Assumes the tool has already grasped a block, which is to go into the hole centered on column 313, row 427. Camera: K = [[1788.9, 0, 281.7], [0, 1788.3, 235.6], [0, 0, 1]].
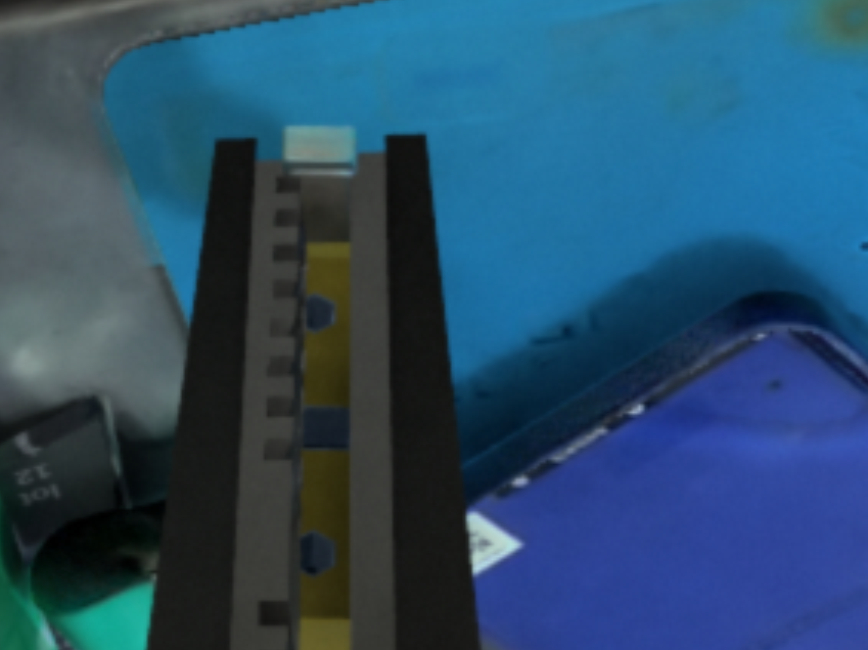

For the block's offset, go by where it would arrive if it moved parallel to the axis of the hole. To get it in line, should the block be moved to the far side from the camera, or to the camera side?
To the camera side, 8 mm.

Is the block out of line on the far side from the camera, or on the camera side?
On the far side from the camera, 8 mm.
